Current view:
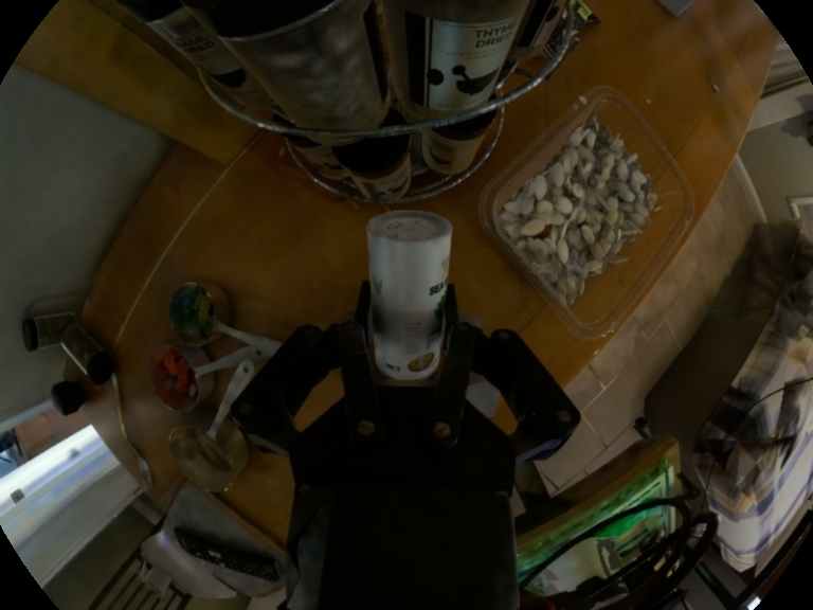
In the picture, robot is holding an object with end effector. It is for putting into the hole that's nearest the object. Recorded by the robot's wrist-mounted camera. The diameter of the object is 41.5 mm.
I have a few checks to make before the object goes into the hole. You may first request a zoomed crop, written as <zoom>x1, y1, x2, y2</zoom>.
<zoom>290, 170, 530, 410</zoom>
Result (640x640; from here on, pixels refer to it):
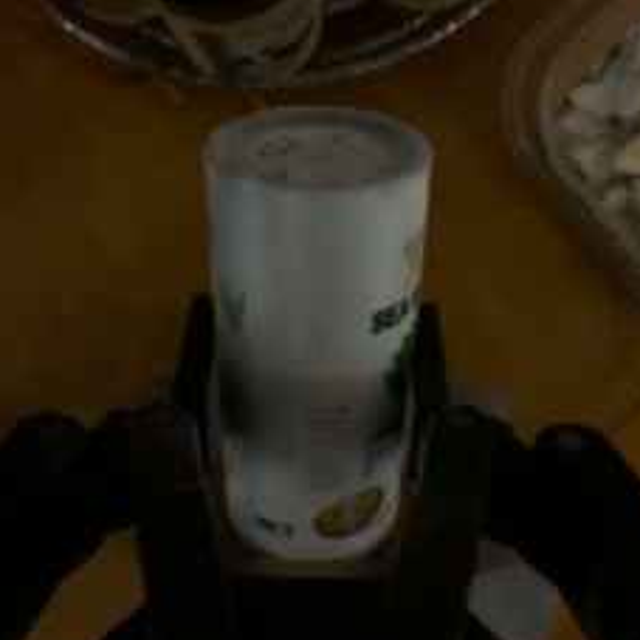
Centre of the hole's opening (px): x=315, y=494
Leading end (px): x=312, y=503
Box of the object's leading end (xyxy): [226, 445, 397, 569]
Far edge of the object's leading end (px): x=313, y=445
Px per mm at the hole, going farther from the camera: 2.7
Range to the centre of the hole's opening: 21.0 cm
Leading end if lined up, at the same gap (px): x=315, y=489
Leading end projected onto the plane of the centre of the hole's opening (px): x=312, y=508

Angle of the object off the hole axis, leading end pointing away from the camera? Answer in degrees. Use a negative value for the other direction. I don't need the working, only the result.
4

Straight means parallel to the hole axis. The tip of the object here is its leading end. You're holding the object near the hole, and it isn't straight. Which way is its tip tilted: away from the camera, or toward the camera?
away

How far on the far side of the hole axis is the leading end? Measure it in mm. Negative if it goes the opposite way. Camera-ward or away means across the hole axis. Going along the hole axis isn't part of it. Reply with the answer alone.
-5.2
